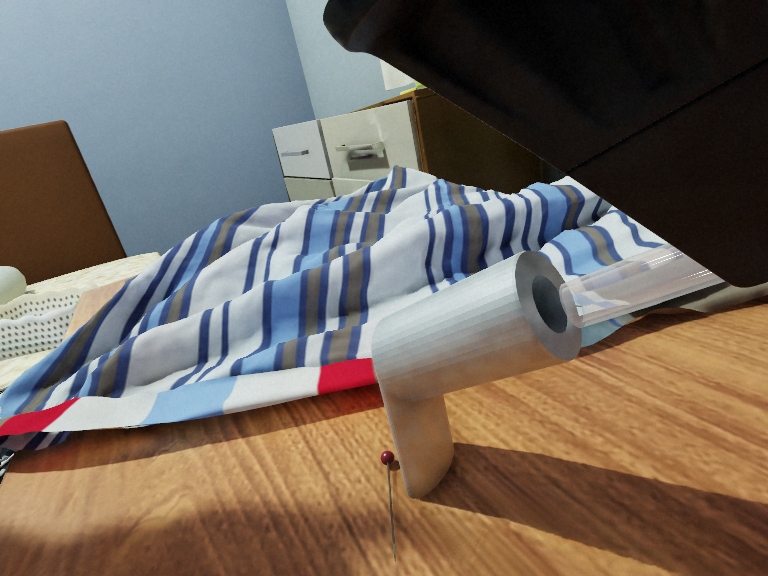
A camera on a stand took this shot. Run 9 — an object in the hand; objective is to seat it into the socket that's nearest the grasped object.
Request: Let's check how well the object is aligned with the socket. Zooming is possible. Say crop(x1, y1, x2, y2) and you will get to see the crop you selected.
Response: crop(510, 210, 720, 420)
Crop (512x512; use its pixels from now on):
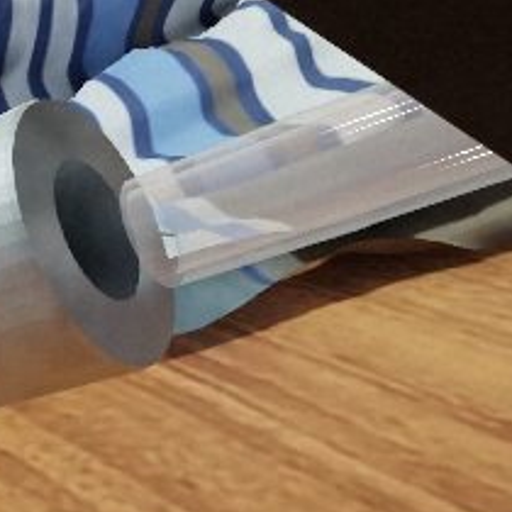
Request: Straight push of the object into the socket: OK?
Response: Not yet. Move the object 0.002 m toward the top of the picture and 0.005 m to the near side. Then push it straight in.
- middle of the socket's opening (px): (98, 228)
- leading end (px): (152, 232)
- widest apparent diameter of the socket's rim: 153 px
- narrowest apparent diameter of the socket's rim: 66 px
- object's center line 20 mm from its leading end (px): (386, 149)
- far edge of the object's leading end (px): (173, 224)
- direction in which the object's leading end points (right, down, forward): [-0.65, 0.36, 0.67]
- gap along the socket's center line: 0.002 m
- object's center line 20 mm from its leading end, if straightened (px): (387, 151)
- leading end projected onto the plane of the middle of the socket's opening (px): (129, 240)
